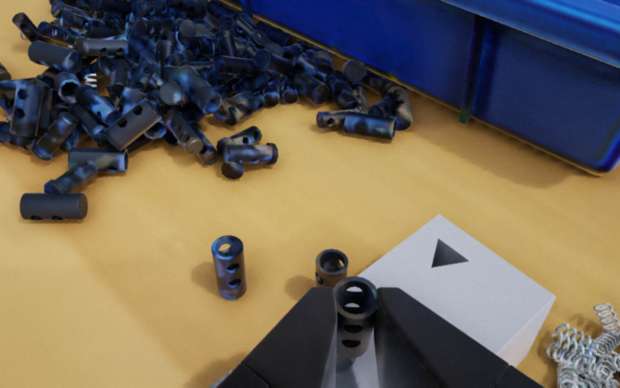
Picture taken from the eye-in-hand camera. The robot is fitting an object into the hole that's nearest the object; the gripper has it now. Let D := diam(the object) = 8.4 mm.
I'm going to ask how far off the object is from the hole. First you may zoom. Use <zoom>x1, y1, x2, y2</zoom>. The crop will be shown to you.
<zoom>260, 228, 420, 388</zoom>
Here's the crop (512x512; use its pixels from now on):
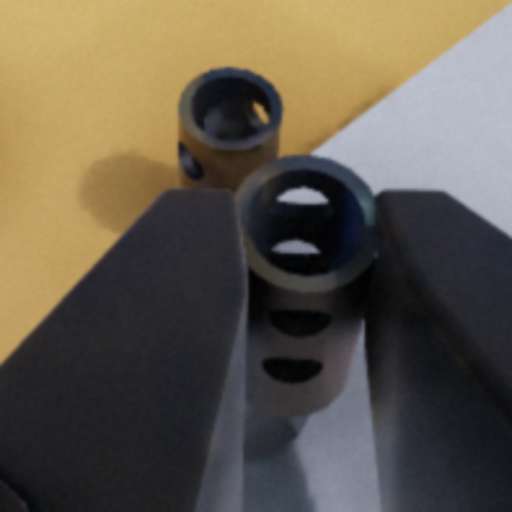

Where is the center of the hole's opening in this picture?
x=230, y=384

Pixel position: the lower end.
x=285, y=355

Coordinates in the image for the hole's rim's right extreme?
x=316, y=392

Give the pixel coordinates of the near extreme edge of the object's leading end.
x=281, y=420

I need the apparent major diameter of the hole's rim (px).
170

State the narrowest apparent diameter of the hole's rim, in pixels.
151

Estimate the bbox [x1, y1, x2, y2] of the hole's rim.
[146, 311, 315, 462]

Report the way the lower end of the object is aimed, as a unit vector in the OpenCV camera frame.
[-0.01, 0.61, 0.80]

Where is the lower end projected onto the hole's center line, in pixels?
x=233, y=324

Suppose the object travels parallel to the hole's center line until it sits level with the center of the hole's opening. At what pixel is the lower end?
x=280, y=415

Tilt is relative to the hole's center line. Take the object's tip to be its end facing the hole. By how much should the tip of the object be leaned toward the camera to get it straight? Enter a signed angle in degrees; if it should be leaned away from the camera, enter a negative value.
7.5°

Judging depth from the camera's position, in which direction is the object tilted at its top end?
Toward the camera's position

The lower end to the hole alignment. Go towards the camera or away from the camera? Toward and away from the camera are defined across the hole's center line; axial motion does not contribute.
away

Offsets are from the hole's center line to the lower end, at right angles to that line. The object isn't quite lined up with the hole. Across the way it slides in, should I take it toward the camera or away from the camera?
away

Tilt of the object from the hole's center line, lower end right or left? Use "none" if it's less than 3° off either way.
none
